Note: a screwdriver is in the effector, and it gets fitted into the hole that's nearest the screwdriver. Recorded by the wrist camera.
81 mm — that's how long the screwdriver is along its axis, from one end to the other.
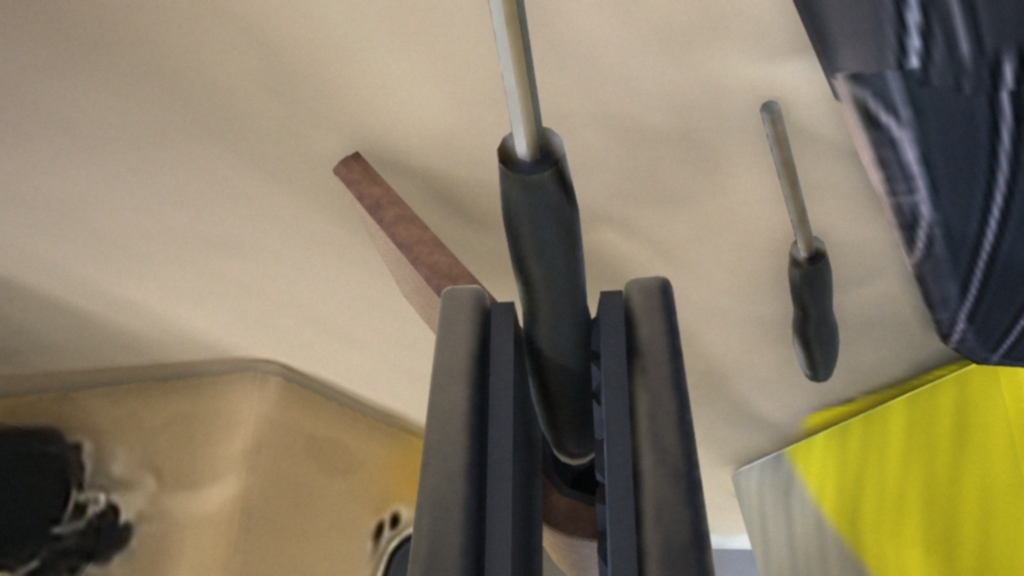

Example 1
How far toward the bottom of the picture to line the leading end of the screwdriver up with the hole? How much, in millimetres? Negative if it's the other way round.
-0.5
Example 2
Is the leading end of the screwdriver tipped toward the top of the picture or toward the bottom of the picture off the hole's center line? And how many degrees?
12.1 degrees down
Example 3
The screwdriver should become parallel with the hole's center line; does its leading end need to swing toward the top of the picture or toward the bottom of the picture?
Up
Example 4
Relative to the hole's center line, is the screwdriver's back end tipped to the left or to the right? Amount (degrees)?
0.3 degrees left
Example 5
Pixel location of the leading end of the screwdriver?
(575, 443)
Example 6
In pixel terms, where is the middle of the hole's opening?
(596, 444)
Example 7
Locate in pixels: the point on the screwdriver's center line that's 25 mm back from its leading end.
(555, 315)
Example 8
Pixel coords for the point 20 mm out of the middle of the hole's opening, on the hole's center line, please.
(586, 391)
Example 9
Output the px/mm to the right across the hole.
9.2
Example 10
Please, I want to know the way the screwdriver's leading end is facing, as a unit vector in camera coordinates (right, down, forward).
[0.12, 0.57, 0.82]
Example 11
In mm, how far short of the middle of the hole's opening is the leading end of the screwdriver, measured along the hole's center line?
Unclear from nearly end-on: probably 0 to 9 mm. A side view would help.
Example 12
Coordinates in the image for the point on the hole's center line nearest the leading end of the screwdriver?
(595, 438)
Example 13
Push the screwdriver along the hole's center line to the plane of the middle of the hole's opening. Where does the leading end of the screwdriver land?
(577, 449)
